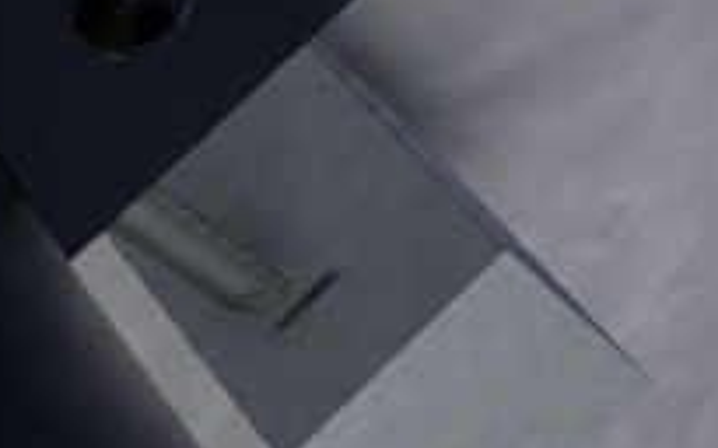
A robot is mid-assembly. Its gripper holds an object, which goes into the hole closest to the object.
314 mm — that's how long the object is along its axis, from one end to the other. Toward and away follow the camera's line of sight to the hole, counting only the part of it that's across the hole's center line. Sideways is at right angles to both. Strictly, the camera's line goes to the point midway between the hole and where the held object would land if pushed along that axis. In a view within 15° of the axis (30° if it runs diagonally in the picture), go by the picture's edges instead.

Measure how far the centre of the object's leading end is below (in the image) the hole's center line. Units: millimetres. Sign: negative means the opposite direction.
4
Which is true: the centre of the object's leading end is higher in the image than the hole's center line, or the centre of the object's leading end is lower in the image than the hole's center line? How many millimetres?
4 mm lower
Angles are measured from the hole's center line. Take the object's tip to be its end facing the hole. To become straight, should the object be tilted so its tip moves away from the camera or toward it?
It should be tilted so its tip moves toward the camera.
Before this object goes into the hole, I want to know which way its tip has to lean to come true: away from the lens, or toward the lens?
Toward the lens
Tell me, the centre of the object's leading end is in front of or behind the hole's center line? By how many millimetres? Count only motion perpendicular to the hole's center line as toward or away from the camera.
3 mm behind
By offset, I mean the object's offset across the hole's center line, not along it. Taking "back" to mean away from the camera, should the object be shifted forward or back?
forward
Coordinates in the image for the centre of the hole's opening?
(305, 300)
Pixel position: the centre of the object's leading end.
(271, 304)
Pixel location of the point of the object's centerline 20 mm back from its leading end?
(214, 264)
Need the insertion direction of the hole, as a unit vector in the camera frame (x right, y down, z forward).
[0.52, 0.45, 0.73]
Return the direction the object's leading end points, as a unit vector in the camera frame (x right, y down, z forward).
[0.45, 0.40, 0.80]
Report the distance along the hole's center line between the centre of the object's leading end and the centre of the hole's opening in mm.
3 mm
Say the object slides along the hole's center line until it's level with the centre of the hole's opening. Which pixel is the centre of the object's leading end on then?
(279, 310)
